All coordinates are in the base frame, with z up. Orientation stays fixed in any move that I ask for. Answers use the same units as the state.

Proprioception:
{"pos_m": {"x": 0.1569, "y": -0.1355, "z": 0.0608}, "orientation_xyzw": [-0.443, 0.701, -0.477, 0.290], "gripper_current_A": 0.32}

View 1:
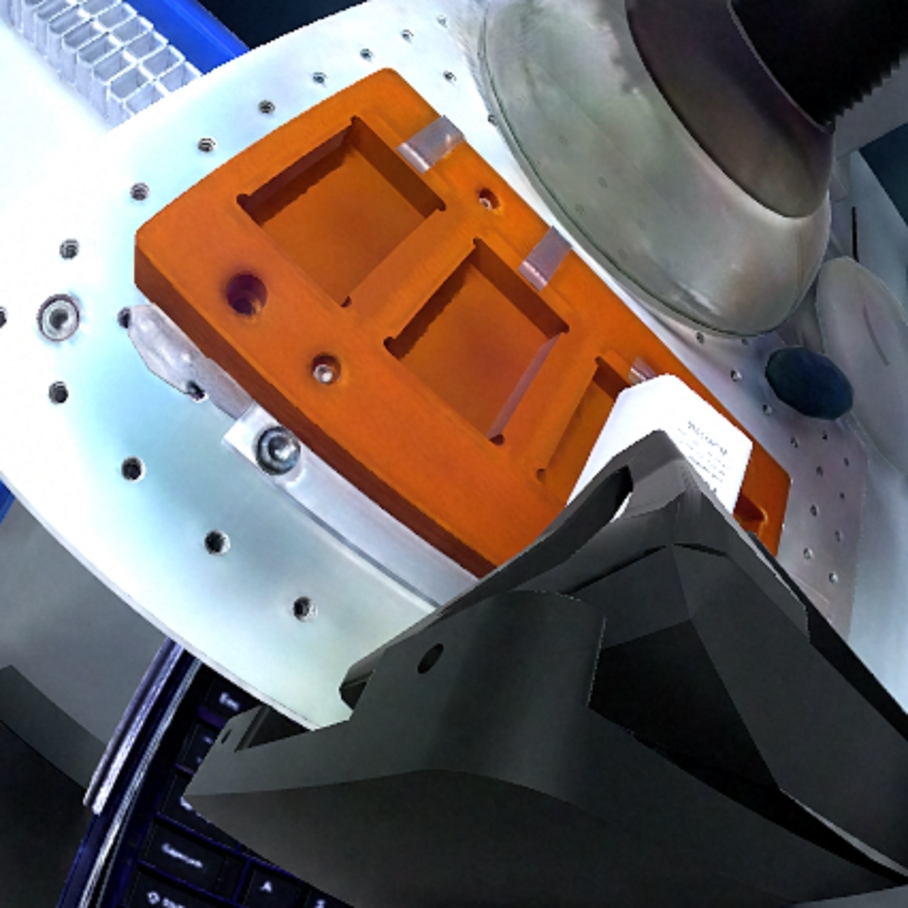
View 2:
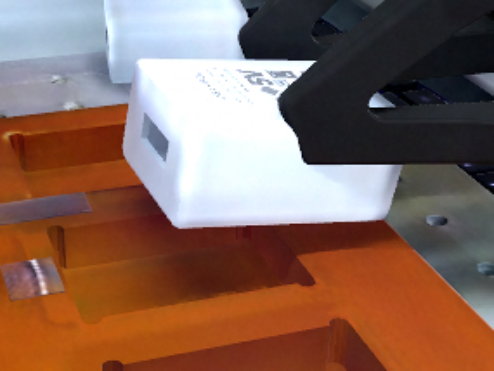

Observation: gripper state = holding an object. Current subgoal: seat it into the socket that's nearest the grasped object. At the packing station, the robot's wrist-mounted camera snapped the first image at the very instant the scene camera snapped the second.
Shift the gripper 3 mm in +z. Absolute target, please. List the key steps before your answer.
Now at {"x": 0.1569, "y": -0.1355, "z": 0.0608}
Move by {"x": 0.0000, "y": 0.0000, "z": 0.0030}
x: 0.1569 + 0.0000 = 0.1569
y: -0.1355 + 0.0000 = -0.1355
z: 0.0608 + 0.0030 = 0.0638
Answer: {"x": 0.1569, "y": -0.1355, "z": 0.0638}

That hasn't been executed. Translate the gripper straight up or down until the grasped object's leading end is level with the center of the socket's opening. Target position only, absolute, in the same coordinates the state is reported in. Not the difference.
{"x": 0.1569, "y": -0.1355, "z": 0.0495}

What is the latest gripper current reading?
0.32 A
